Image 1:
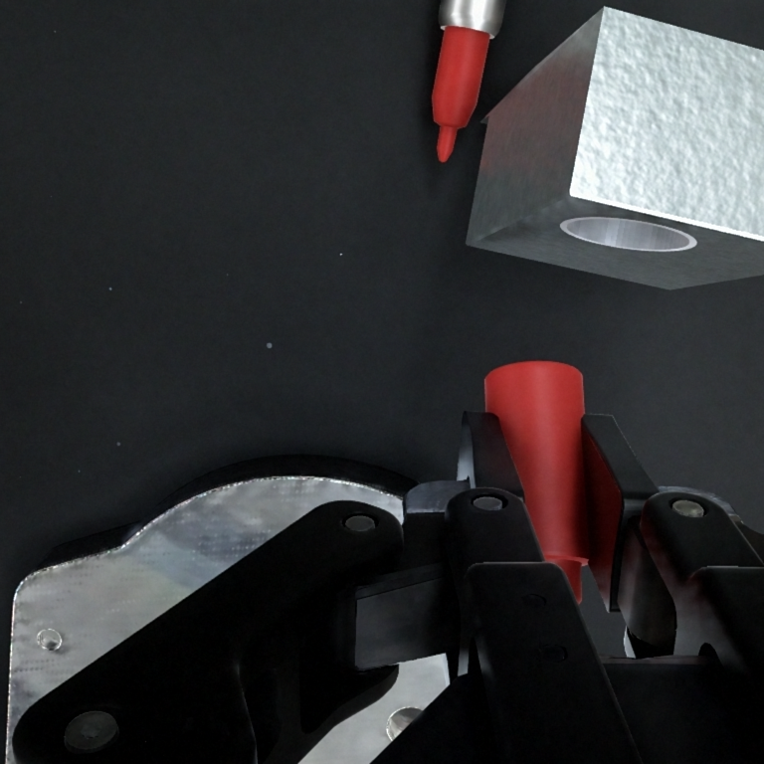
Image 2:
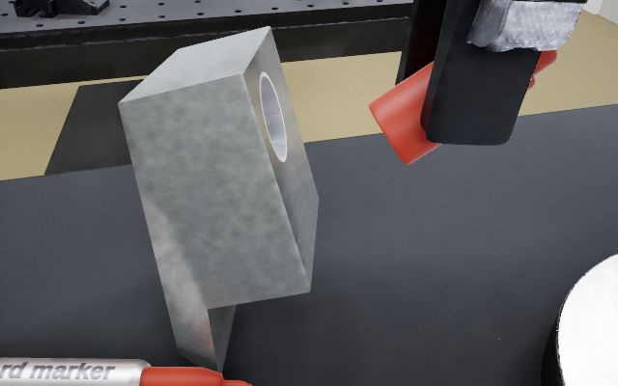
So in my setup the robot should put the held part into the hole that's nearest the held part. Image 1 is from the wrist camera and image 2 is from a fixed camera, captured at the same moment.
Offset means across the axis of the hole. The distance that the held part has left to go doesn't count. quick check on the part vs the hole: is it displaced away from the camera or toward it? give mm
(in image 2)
toward the camera, 7.1 mm
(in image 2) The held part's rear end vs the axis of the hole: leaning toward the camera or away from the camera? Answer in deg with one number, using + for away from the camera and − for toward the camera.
-2
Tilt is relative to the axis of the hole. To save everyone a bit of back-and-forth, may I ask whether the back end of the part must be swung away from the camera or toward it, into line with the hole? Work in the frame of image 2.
Away
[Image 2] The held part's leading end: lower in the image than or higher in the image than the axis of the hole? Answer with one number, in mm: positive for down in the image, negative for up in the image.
11.2
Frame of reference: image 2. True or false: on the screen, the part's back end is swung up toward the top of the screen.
True
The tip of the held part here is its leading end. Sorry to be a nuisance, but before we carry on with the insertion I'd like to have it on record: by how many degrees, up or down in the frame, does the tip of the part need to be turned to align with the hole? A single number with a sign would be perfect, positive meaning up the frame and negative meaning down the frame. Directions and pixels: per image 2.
+21°
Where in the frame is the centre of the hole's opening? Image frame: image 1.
(627, 235)
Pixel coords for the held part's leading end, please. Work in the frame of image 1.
(533, 377)
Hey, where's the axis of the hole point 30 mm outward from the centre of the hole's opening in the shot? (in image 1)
(598, 388)
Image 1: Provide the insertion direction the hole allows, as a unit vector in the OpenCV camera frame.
[0.18, -0.98, 0.01]
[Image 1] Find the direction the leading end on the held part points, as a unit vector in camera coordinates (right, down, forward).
[0.02, -0.94, 0.33]
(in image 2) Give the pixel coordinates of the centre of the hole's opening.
(274, 117)
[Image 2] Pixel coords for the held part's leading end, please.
(387, 135)
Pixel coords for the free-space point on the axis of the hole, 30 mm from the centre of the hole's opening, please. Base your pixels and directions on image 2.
(379, 93)
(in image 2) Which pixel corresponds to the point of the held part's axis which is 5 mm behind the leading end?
(403, 124)
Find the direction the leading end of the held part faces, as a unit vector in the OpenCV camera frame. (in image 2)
[-0.82, 0.52, 0.23]
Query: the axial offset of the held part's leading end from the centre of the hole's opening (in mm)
29.9 mm
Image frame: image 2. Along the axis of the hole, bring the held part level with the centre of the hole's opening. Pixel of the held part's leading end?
(277, 158)
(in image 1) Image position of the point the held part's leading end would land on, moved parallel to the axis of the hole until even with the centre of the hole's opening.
(560, 229)
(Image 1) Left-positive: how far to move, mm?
-12.7 mm
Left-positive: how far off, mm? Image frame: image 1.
12.7 mm
